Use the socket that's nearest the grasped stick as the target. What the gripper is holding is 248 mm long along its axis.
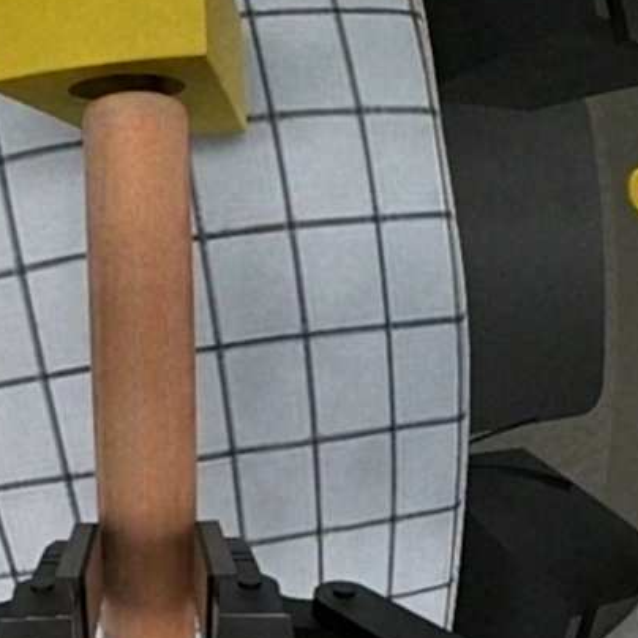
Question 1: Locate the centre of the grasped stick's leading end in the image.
[133, 104]

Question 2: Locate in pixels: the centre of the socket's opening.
[126, 88]

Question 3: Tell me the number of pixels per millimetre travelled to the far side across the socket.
0.9

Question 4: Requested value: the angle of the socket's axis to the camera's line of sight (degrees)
75

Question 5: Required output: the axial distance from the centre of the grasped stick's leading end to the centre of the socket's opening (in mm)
7.0

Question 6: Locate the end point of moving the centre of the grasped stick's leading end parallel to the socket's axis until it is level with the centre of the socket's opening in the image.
[133, 80]

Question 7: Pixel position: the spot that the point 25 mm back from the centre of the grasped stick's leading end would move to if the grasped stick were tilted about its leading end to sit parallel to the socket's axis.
[136, 194]

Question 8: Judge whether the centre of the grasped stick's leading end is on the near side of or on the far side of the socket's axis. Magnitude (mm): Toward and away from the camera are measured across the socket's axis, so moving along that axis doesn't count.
8.3 mm to the near side

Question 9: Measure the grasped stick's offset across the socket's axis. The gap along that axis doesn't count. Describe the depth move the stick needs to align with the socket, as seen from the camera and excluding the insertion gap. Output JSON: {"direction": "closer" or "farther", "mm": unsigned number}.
{"direction": "farther", "mm": 8.3}

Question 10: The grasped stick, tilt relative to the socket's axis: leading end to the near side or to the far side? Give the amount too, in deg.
8° to the far side
